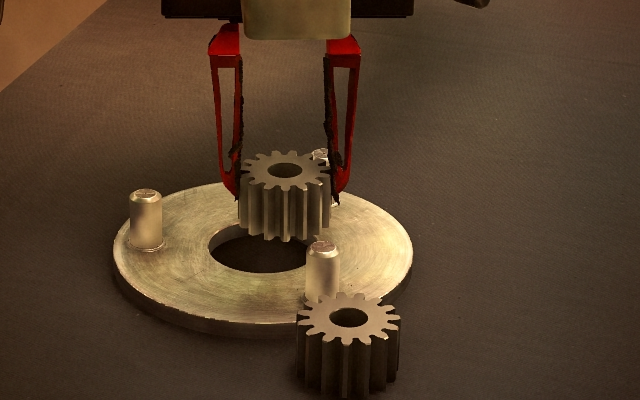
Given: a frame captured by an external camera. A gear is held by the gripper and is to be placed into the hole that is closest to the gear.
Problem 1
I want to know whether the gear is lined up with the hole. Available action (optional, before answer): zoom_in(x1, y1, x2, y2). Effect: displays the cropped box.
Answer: zoom_in(150, 60, 430, 340)
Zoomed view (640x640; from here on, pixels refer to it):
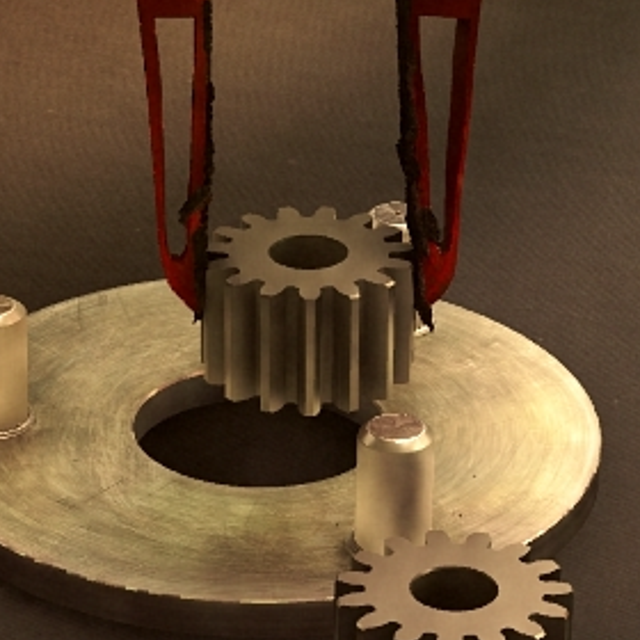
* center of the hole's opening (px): (259, 424)
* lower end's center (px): (307, 366)
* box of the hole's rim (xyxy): [132, 365, 385, 486]
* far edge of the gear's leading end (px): (308, 317)
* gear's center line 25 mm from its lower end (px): (308, 252)
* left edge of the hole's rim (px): (132, 422)
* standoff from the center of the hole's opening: 0.0151 m
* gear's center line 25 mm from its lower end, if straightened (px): (309, 252)
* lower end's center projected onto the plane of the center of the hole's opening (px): (306, 433)
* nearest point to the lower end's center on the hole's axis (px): (260, 357)
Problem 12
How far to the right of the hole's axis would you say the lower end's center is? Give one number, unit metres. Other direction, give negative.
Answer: 0.0094
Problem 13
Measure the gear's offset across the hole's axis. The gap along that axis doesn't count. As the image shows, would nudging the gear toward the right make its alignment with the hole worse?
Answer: Yes
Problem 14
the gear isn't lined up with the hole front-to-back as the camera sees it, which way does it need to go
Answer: back, away from the camera
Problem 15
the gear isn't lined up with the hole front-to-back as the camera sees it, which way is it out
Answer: forward, toward the camera
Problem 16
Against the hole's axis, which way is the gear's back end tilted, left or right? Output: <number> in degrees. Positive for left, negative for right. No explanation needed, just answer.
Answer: 0.7
